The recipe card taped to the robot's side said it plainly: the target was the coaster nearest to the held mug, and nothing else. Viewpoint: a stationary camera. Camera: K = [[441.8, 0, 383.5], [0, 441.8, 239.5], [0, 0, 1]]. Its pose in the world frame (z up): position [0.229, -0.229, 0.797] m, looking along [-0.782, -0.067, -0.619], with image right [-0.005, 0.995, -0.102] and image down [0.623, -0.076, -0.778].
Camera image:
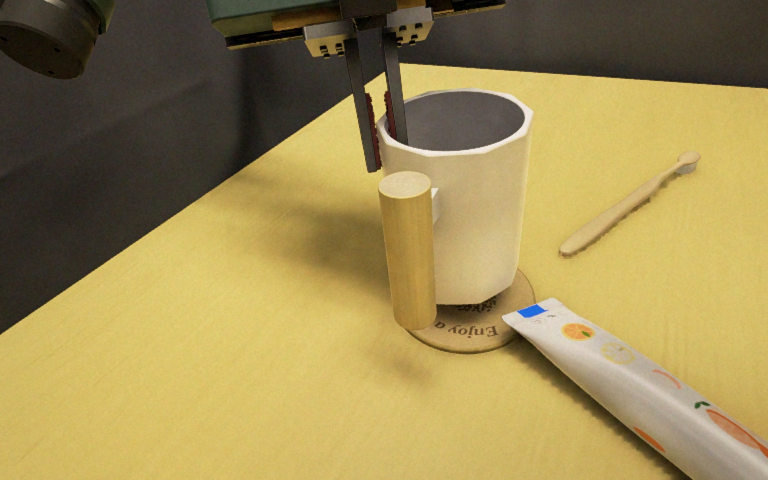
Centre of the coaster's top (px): (462, 292)
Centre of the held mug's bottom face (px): (455, 260)
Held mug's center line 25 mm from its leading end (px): (454, 232)
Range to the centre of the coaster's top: 32.1 cm
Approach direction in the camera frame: [0.10, 0.78, 0.62]
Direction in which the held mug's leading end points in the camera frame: [0.12, 0.77, 0.63]
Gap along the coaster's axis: 25 mm
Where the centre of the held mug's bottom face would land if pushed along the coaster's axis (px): (455, 285)
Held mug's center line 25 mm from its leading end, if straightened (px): (455, 232)
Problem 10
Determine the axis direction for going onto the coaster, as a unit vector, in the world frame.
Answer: [0.00, 0.00, -1.00]
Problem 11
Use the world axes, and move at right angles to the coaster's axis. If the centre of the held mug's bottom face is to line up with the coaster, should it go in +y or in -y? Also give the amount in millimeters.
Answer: 4 mm +y
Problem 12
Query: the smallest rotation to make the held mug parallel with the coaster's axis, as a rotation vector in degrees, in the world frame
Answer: [-1, -1, 0]
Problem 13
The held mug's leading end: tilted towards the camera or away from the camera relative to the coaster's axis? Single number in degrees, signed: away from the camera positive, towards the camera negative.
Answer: 1.0
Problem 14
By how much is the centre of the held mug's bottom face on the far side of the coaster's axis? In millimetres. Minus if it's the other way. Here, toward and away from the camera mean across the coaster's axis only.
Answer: 7
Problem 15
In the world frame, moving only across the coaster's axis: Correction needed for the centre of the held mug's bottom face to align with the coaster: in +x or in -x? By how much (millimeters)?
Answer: 7 mm +x
